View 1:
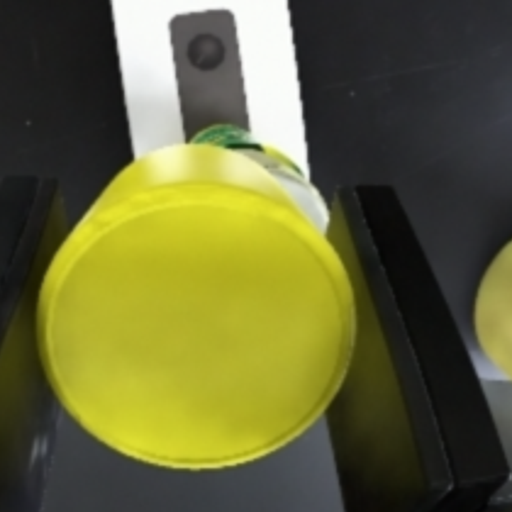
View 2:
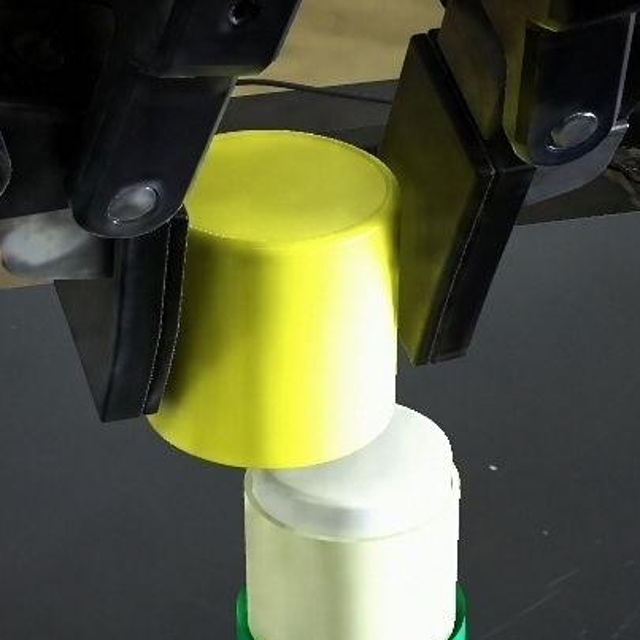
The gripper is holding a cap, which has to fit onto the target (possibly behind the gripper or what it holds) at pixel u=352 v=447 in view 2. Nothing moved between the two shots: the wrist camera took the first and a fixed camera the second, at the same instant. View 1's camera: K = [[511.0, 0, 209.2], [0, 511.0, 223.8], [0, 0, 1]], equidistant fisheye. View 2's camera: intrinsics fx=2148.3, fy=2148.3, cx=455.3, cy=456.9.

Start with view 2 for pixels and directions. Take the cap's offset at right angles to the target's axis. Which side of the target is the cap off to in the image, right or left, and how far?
Left, 10.1 mm
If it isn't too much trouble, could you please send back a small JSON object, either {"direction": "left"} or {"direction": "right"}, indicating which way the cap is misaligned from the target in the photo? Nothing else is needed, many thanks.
{"direction": "left"}
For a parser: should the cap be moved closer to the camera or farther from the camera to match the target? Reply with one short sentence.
It should be moved farther from the camera.
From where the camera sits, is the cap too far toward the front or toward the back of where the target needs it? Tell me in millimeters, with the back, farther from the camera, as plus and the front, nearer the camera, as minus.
-1.8 mm
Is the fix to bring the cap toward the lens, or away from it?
Away from the lens, 1.8 mm.
